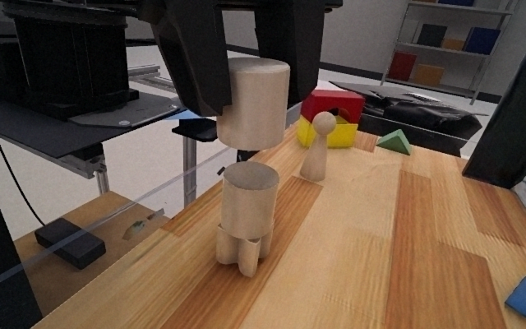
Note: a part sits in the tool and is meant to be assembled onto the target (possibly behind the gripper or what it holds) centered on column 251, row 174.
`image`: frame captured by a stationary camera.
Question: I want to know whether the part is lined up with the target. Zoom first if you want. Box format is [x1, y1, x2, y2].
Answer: [150, 30, 390, 270]
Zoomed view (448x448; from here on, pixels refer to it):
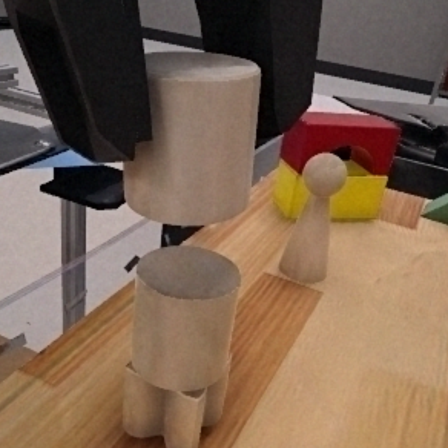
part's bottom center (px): x=187, y=200
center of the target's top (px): x=189, y=270
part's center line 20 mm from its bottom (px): x=189, y=114
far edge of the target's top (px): x=191, y=245
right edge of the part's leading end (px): x=249, y=202
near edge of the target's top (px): x=186, y=300
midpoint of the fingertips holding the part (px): x=194, y=145
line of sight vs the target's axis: 59 degrees
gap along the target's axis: 25 mm
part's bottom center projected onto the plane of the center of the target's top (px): x=178, y=289
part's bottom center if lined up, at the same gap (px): x=199, y=185

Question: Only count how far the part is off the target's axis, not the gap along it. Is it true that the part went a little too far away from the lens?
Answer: No

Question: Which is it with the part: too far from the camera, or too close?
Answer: Too close to the camera, 10 mm.

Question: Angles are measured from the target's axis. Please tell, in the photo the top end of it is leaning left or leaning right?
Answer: left
